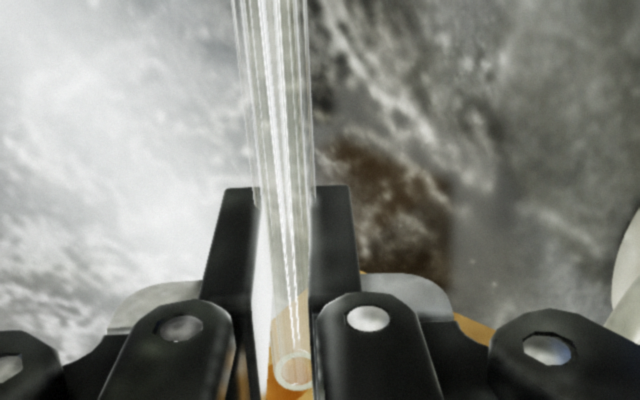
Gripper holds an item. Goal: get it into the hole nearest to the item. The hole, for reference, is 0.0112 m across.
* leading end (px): (298, 371)
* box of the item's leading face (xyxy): [273, 352, 323, 391]
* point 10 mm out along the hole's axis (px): (277, 348)
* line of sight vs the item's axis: 40.1 degrees
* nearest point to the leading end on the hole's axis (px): (283, 373)
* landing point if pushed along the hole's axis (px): (300, 378)
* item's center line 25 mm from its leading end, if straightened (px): (280, 283)
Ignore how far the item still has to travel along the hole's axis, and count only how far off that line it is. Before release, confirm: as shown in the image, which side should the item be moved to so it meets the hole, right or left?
Left
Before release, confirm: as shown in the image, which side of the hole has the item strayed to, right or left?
Right
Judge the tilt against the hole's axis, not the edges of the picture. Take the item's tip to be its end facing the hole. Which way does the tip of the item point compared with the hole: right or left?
Left
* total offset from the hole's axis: 3.3 mm
